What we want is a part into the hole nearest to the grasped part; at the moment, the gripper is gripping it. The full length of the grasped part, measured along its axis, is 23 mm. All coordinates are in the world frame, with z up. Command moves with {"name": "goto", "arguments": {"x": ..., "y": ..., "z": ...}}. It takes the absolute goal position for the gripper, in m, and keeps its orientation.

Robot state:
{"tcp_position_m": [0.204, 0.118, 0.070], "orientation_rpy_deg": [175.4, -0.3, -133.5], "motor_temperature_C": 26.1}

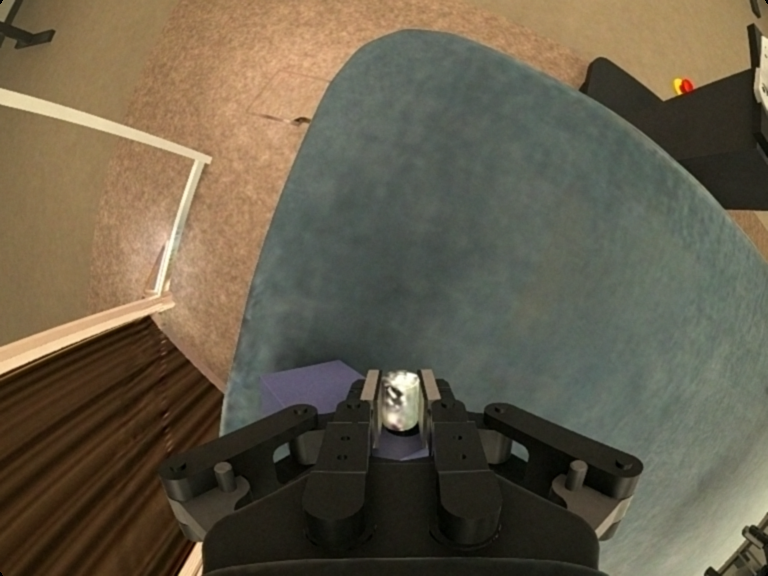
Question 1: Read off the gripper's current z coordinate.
0.070
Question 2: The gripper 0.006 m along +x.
{"name": "goto", "arguments": {"x": 0.210, "y": 0.118, "z": 0.070}}
